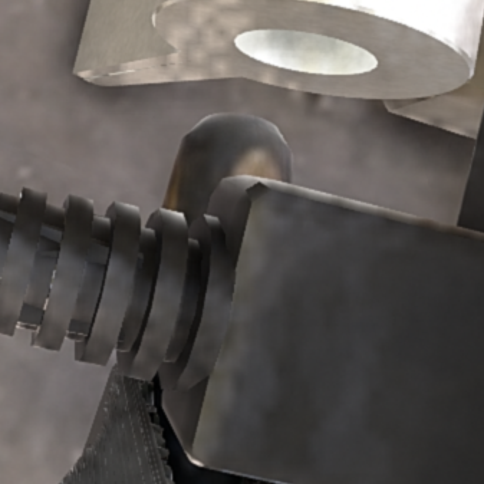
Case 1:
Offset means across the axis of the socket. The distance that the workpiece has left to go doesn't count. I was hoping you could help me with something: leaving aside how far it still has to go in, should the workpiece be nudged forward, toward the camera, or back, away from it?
forward
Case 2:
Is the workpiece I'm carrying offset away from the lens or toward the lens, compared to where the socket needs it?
It's offset away from the lens.
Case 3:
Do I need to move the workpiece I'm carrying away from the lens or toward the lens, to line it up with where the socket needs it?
I need to move it toward the lens.
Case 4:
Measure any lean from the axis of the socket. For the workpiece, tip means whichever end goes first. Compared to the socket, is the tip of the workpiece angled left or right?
Left.
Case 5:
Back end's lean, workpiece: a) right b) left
a
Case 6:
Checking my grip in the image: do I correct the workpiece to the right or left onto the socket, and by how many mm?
Right, 8.9 mm
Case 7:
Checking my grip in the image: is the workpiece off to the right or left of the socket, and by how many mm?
Left, 8.9 mm
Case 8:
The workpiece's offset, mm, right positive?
-8.9 mm
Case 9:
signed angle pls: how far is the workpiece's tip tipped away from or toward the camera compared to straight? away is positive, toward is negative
+13.7°
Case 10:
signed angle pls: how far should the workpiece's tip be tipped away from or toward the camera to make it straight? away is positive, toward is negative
-13.7°
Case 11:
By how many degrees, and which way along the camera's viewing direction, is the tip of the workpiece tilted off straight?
13.7° away from the camera
